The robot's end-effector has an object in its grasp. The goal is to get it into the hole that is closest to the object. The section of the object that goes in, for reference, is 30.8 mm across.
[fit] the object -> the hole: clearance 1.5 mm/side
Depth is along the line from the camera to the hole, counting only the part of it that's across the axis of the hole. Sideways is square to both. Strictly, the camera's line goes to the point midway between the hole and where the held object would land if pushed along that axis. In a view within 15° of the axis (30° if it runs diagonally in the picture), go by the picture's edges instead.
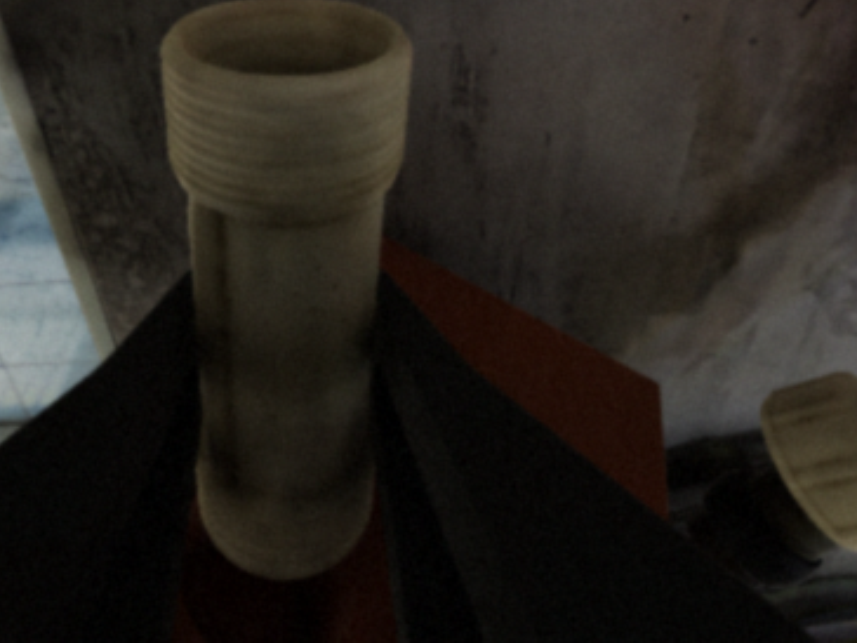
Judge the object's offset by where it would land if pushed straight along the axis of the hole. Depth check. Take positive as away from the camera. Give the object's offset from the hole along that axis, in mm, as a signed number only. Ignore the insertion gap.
+4.3

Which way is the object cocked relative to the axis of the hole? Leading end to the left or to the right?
right

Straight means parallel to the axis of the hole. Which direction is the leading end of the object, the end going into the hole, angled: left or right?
right

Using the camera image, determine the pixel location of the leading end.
(285, 488)

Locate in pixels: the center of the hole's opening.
(269, 554)

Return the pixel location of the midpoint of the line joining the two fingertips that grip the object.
(286, 296)

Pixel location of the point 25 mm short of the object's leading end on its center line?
(286, 389)

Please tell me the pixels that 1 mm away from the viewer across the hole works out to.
5.9

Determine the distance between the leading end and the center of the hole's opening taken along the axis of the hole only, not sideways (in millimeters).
12.6

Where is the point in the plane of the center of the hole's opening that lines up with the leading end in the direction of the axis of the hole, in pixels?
(269, 524)

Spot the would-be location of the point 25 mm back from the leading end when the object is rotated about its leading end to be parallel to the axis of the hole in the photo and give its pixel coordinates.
(324, 404)

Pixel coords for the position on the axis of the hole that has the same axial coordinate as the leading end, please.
(287, 518)

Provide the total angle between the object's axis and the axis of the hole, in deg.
15
